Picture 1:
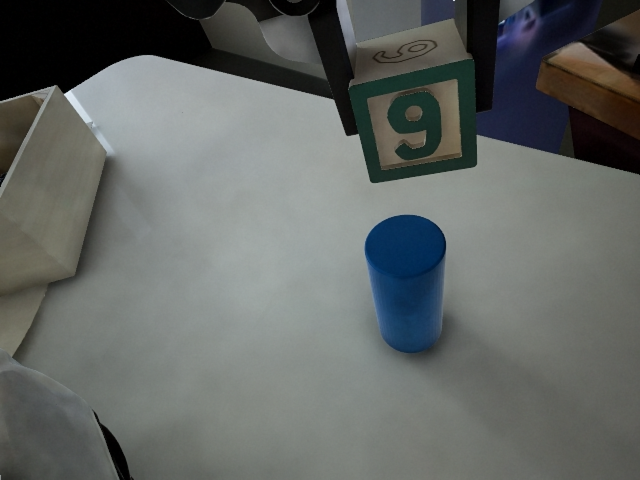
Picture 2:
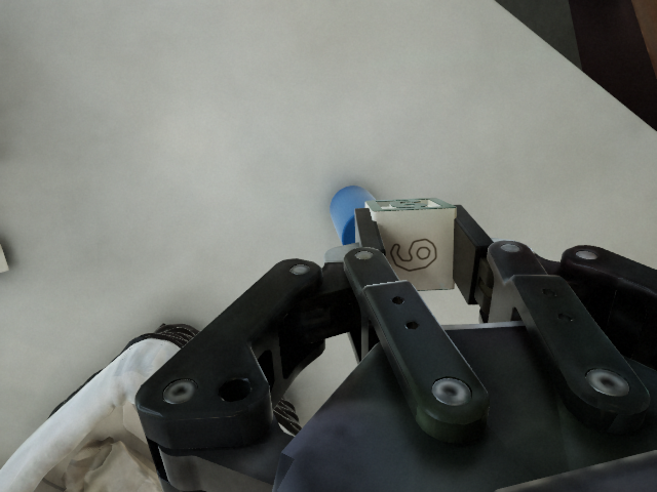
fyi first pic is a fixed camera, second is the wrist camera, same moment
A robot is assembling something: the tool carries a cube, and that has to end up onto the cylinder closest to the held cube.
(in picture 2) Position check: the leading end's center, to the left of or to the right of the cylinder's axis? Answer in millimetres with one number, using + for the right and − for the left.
+6
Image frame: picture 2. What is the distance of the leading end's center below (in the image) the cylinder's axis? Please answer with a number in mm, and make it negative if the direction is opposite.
-12
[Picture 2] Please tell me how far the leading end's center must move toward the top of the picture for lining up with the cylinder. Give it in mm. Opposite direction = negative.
-12
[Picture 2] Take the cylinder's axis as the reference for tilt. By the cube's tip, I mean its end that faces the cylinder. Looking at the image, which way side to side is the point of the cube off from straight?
Right
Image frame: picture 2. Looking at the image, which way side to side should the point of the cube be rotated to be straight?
Left
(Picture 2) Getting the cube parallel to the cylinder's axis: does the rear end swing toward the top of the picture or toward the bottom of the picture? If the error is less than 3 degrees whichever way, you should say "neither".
Down
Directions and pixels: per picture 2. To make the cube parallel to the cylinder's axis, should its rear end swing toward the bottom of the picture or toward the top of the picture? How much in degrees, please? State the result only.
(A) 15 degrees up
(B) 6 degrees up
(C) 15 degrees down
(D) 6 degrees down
D
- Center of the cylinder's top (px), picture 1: (404, 243)
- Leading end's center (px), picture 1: (418, 147)
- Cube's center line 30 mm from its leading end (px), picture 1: (406, 49)
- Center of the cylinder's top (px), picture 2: (370, 237)
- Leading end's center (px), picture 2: (400, 234)
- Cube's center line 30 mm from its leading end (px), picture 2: (415, 251)
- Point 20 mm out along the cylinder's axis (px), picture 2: (378, 251)
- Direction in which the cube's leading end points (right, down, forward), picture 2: [-0.01, -0.23, 0.97]
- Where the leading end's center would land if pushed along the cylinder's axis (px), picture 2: (383, 214)
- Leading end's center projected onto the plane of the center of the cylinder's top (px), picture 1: (419, 217)
